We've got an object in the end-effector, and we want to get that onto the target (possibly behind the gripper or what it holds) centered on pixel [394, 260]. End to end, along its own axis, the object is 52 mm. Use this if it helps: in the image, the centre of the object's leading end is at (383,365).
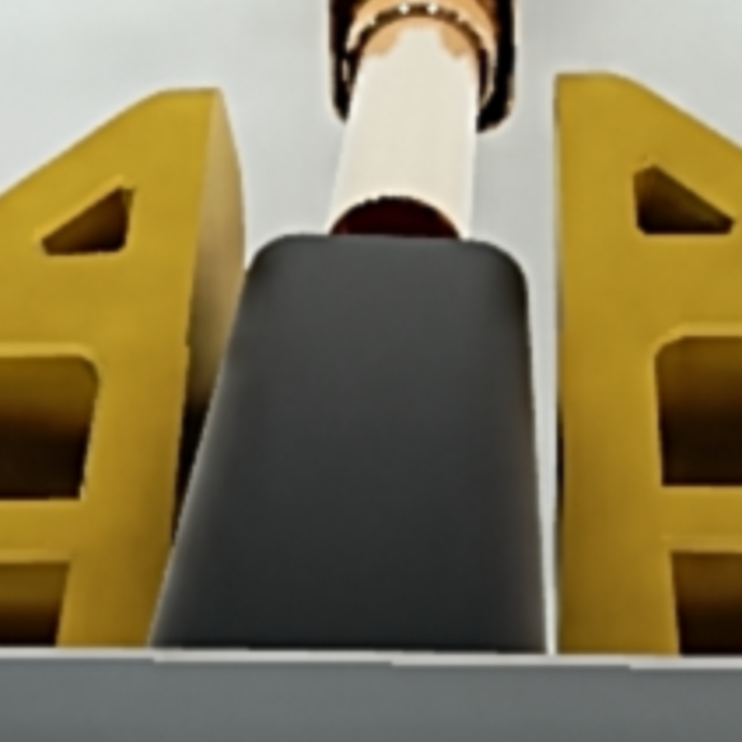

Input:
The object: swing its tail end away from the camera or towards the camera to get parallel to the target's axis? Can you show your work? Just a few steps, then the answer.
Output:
Leading end at (383,365)
20 mm back along its center line: (364,556)
If it were straight, that would be at (355,581)
The difference has a component of 25.8 px towards the camera
At about 18.82 px/mm, that's 25.8 / 18.82 = 1.4 mm
Its tail end leans asin(1.4 / 20) = 4° that way, so its leading end points away from the camera
So: Away
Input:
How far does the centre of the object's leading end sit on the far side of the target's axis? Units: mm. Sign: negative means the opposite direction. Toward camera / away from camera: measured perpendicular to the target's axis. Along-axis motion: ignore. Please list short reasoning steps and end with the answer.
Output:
Leading end at (383,365), target at (394,260)
Gap along the axis ≈ 21.9 mm
Pushed straight on, it lands at (404,196)
Its miss has a component of 65.1 px towards the camera
Scale that way ≈ 14.42 px/mm
Offset = 65.1 / 14.42 = 4.5 mm
So: -4.5
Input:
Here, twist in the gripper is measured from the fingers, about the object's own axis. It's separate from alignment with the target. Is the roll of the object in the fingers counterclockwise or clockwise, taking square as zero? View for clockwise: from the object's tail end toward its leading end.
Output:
Clockwise
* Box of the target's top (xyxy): [320, 193, 468, 326]
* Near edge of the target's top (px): (402,193)
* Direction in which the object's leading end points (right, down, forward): [0.13, -0.35, 0.93]
